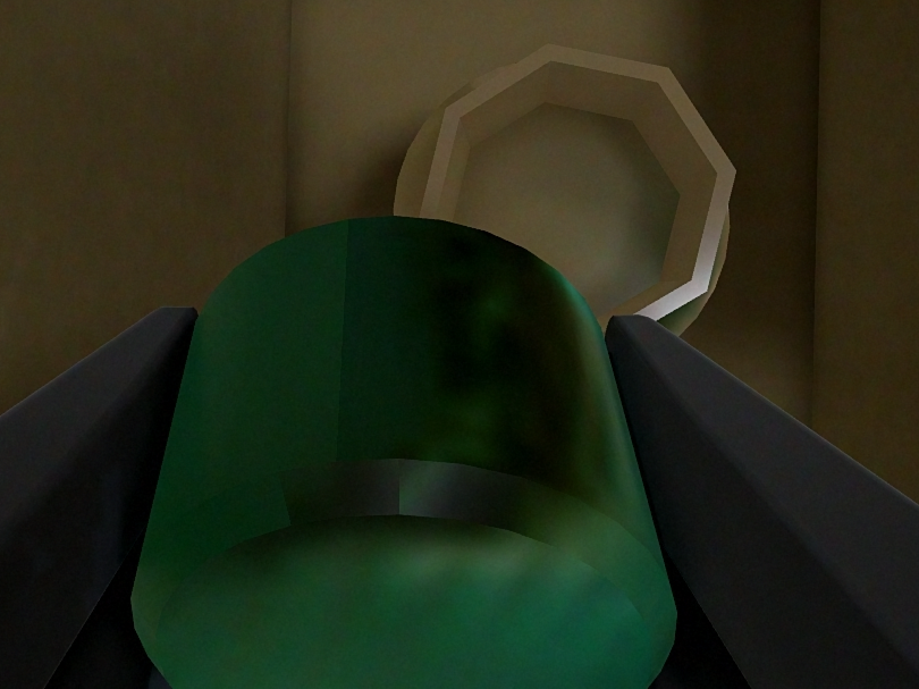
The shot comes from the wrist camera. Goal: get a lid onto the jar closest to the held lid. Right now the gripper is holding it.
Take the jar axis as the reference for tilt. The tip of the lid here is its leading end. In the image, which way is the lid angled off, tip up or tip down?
Tip up
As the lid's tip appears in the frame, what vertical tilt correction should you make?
Tip tilted down
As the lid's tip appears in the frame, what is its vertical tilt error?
Tip tilted up
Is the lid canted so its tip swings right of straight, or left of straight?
Left
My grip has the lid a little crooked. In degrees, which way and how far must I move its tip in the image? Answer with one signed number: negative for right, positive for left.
-5°
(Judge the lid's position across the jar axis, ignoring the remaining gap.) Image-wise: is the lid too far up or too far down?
Too far down
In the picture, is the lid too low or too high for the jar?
It's too low in the picture.
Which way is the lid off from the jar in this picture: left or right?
left
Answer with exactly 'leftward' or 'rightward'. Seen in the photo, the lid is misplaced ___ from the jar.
leftward
